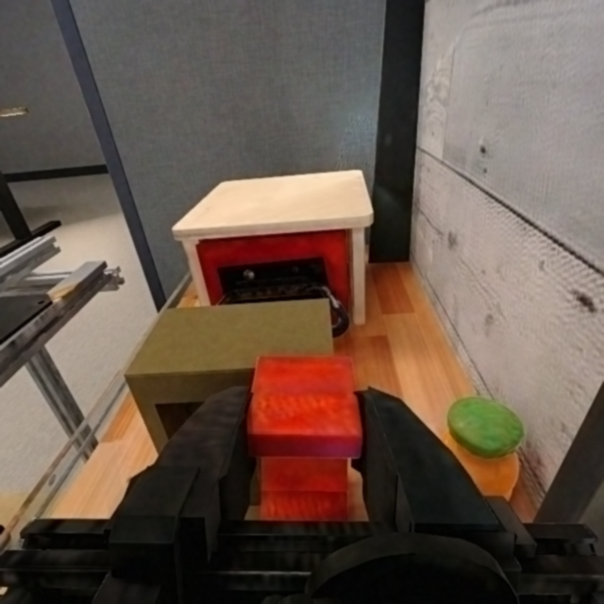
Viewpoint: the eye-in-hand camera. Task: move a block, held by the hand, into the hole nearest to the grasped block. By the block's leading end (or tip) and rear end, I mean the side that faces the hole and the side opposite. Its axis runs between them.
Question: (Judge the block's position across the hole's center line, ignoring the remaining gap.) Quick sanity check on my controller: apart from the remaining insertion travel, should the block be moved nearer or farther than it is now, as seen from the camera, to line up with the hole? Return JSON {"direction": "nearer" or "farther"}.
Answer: {"direction": "farther"}
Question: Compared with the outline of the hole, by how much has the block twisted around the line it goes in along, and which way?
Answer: Clockwise, 4.4°.
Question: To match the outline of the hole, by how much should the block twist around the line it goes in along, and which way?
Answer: Anticlockwise, 4.4°.
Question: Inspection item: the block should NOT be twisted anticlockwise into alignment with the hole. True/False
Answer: False
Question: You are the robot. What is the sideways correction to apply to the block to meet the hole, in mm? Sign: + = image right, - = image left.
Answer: -30 mm
